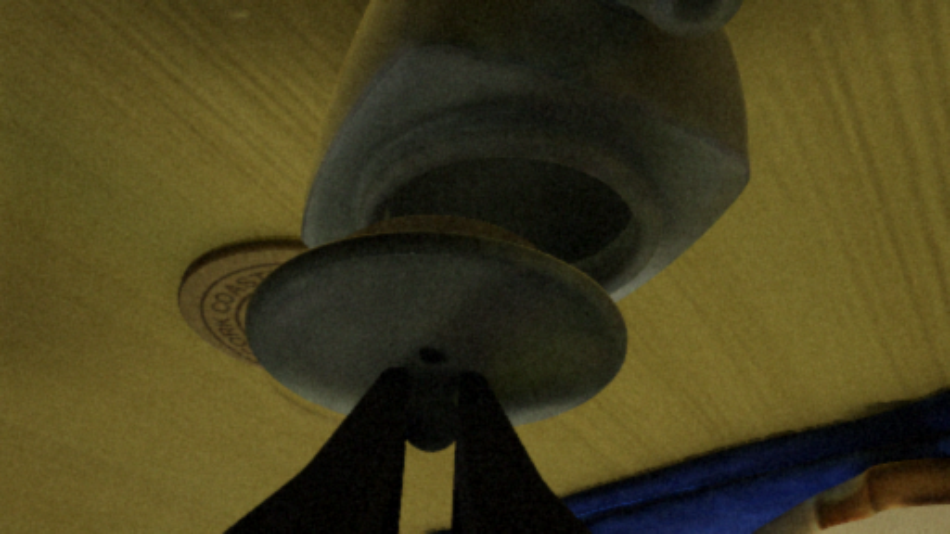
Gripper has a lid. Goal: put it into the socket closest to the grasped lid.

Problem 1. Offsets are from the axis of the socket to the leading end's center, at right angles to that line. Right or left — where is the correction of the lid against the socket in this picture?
Right
